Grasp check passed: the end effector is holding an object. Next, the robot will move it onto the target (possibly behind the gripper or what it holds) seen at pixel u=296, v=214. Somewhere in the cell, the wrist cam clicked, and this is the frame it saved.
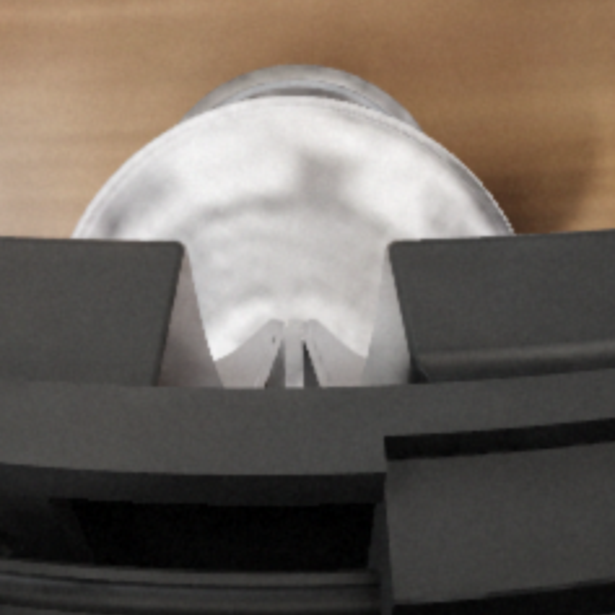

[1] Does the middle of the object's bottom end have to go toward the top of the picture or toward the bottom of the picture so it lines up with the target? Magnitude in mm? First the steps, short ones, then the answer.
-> Leading end at (296, 339), target at (296, 214)
Gap along the axis ≈ 18.1 mm
Pushed straight on, it lands at (298, 323)
Its miss has a component of 109.6 px toward the bottom of the picture
Scale that way ≈ 4.58 px/mm
Offset = 109.6 / 4.58 = 23.9 mm
Final answer: 23.9 mm up

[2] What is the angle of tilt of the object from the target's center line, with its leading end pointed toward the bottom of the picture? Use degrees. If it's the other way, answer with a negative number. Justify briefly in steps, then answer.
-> Leading end at (296, 339)
10 mm back along its center line: (297, 355)
If it were straight, that would be at (295, 350)
The difference has a component of 5.3 px toward the bottom of the picture
At about 5.19 px/mm, that's 5.3 / 5.19 = 1.0 mm
Its tail end leans asin(1.0 / 10) = 6° that way, so its leading end points toward the top of the picture
Final answer: -6

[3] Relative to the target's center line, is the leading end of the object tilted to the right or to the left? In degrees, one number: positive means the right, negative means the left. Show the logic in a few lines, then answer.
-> Leading end at (296, 339)
10 mm back along its center line: (297, 355)
If it were straight, that would be at (295, 350)
The difference has a component of 1.5 px to the right
At about 5.43 px/mm, that's 1.5 / 5.43 = 0.3 mm
Its tail end leans asin(0.3 / 10) = 2° that way, so its leading end points to the left
Final answer: -2
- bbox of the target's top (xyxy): [144, 63, 448, 363]
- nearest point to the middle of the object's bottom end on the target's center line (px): (295, 219)
